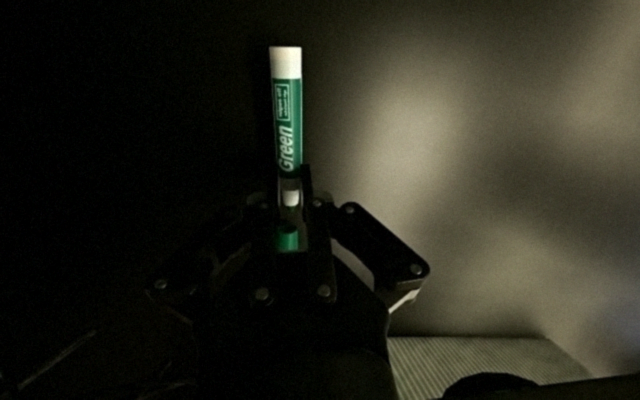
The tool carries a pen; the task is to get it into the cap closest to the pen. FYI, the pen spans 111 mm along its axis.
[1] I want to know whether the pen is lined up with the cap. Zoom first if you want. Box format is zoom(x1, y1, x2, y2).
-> zoom(250, 150, 350, 250)
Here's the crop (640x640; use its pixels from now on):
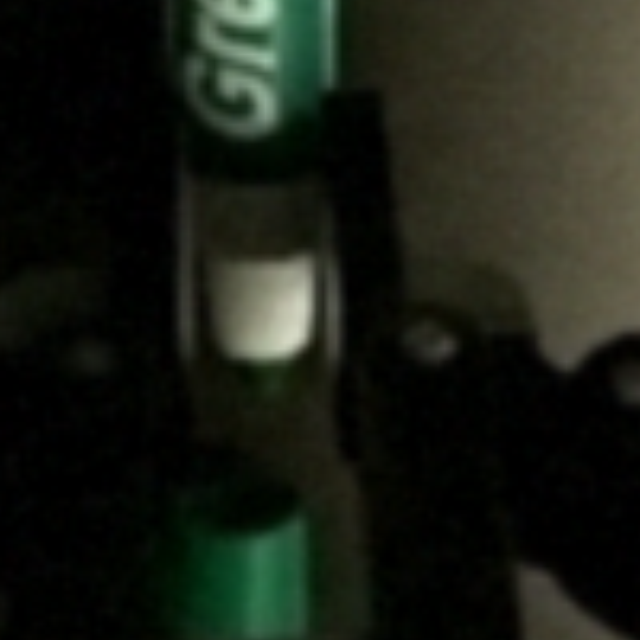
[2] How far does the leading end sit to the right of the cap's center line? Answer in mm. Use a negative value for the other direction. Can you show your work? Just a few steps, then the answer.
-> Leading end at [264, 389], cap at [237, 505]
Gap along the axis ≈ 17.4 mm
Pushed straight in, it lands at [265, 516]
Its miss has a component of 28.5 px to the right
Scale that way ≈ 8.09 px/mm
Offset = 28.5 / 8.09 = 3.5 mm
So: 3.5
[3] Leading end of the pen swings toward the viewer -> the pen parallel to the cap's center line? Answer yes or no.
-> Yes
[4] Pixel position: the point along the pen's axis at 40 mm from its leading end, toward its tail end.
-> [252, 74]
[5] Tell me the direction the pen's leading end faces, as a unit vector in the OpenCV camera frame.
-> [-0.02, 0.88, 0.47]
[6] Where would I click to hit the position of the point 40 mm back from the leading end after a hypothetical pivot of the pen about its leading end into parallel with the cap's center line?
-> [259, 65]
